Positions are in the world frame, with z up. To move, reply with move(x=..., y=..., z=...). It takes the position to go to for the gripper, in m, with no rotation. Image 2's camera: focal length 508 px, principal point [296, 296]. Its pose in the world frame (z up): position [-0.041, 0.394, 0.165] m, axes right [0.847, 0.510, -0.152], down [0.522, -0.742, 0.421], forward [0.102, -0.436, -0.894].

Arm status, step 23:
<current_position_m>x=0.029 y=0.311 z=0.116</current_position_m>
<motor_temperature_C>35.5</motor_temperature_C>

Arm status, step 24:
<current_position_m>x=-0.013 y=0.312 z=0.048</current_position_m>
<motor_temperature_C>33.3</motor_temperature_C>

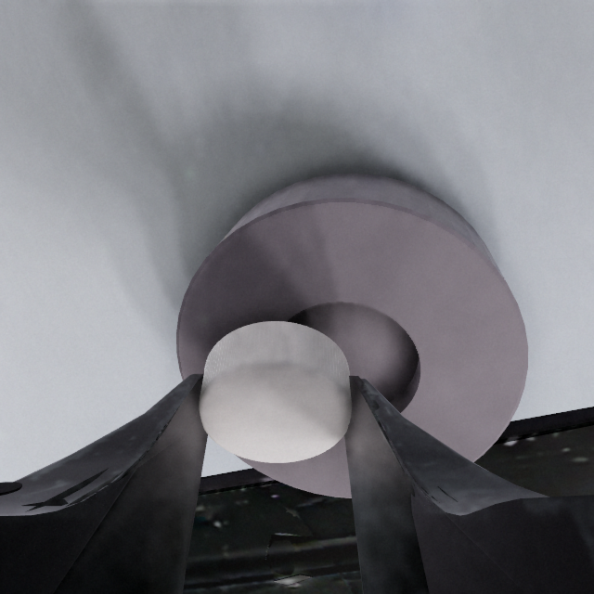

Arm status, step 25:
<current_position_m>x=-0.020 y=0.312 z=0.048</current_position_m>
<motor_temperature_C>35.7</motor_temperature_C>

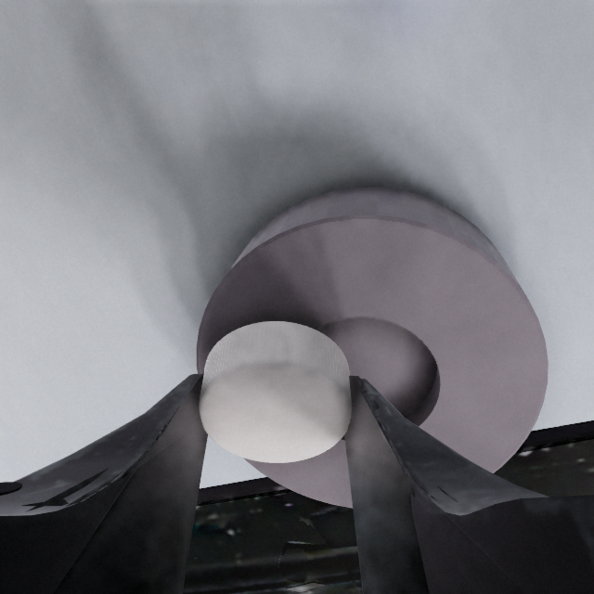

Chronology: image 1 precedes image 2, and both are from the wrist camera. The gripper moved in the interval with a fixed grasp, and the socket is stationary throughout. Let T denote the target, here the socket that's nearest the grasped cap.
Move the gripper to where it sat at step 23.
move(x=0.029, y=0.311, z=0.116)

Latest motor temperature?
35.7 C
